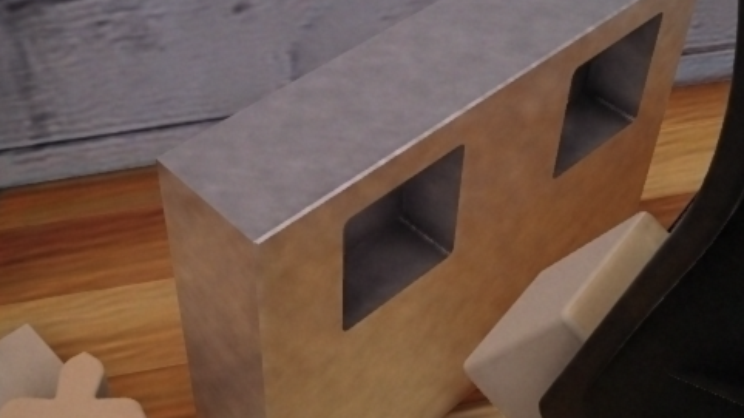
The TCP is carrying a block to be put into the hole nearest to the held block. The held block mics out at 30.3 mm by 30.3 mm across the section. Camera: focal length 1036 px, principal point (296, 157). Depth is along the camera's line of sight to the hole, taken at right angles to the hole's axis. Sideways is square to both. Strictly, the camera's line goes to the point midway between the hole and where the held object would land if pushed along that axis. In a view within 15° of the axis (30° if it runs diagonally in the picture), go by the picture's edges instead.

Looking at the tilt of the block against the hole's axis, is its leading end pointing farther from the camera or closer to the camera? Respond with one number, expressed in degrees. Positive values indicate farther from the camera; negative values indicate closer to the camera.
-30
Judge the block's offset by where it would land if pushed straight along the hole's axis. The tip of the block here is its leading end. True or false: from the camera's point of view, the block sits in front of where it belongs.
True
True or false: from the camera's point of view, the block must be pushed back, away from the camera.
True
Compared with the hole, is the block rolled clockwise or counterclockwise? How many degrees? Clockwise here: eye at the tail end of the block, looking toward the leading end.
clockwise, 6 degrees
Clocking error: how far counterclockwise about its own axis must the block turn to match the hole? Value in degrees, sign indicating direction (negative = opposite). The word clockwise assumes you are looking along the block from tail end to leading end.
6
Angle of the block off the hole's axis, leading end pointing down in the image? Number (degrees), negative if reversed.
-11
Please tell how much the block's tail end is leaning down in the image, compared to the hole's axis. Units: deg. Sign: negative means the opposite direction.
11
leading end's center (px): (550, 288)
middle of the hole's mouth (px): (403, 239)
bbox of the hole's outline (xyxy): [342, 140, 465, 334]
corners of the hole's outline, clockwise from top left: (343, 222), (465, 140), (453, 253), (342, 334)
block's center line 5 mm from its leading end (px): (570, 310)
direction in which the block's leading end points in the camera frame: [-0.67, -0.74, 0.08]
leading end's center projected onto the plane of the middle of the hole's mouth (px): (417, 192)
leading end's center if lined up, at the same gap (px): (530, 336)
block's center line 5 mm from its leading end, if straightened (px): (574, 305)
